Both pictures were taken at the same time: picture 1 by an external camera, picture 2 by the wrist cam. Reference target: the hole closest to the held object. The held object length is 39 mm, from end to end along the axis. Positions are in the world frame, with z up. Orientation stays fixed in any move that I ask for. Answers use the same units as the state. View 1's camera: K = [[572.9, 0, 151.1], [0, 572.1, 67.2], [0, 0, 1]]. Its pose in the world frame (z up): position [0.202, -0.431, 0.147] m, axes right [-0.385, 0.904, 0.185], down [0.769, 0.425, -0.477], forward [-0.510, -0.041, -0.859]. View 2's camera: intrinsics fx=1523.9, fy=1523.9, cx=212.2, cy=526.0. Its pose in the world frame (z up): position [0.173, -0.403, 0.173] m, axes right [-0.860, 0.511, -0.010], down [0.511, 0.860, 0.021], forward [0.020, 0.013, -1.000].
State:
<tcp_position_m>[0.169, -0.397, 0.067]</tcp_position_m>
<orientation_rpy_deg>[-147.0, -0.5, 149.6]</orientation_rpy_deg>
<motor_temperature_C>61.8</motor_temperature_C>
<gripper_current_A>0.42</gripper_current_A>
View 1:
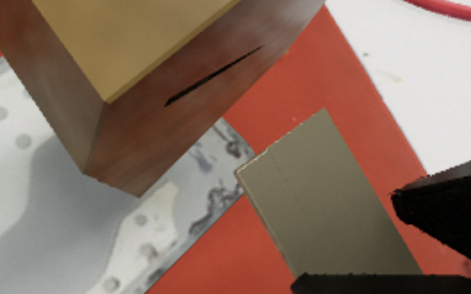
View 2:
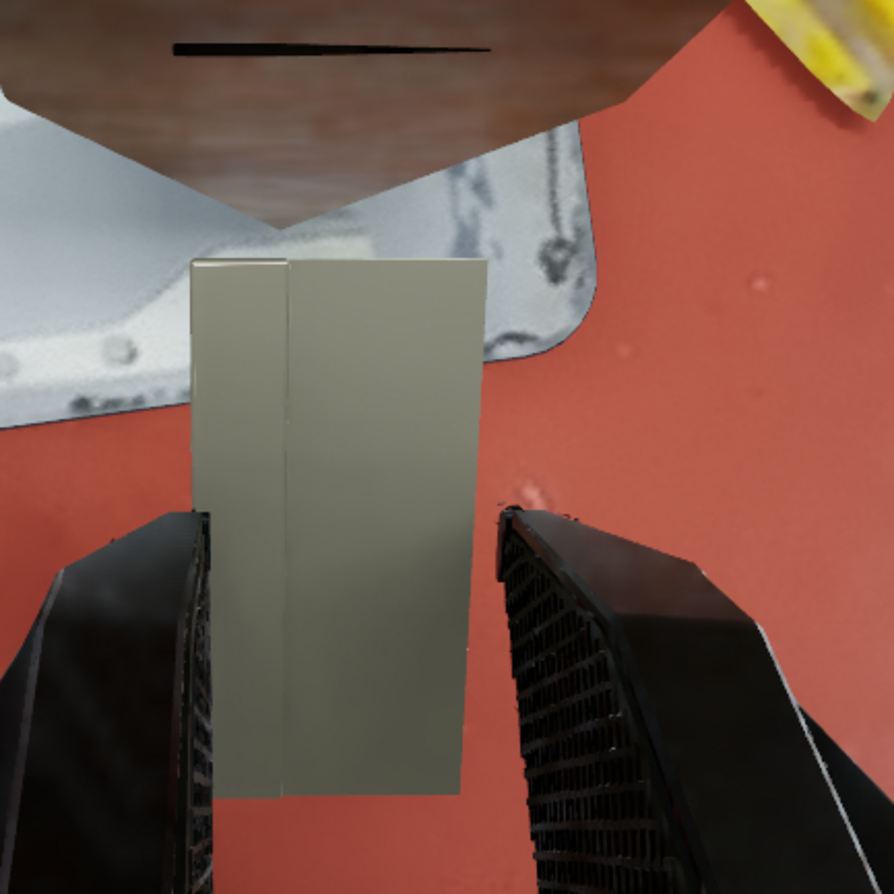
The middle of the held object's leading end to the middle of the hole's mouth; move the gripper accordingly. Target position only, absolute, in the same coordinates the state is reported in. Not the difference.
[0.162, -0.409, 0.065]
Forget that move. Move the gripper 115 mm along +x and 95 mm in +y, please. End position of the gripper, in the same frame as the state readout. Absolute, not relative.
[0.284, -0.302, 0.067]
